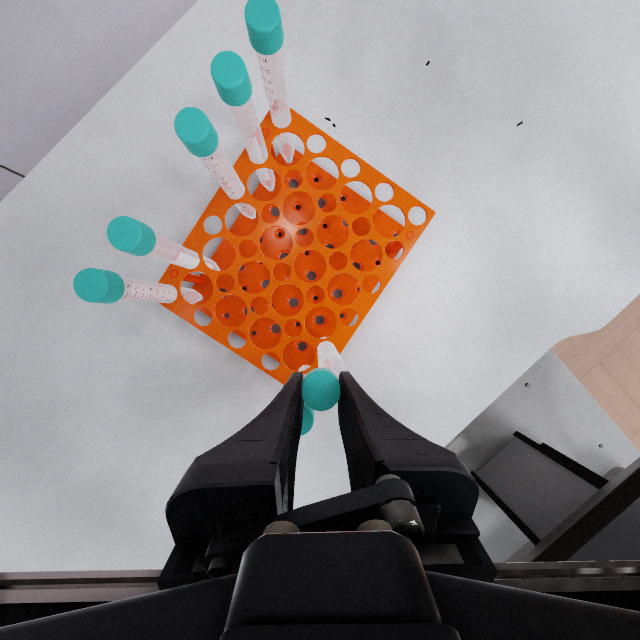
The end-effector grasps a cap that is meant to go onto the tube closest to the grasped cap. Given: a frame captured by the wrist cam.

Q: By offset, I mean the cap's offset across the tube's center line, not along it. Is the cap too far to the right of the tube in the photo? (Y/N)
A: N
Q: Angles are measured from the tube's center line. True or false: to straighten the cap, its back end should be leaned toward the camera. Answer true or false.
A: false
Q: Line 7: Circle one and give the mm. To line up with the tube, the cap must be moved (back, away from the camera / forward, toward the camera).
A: Forward, toward the camera, 5.3 mm
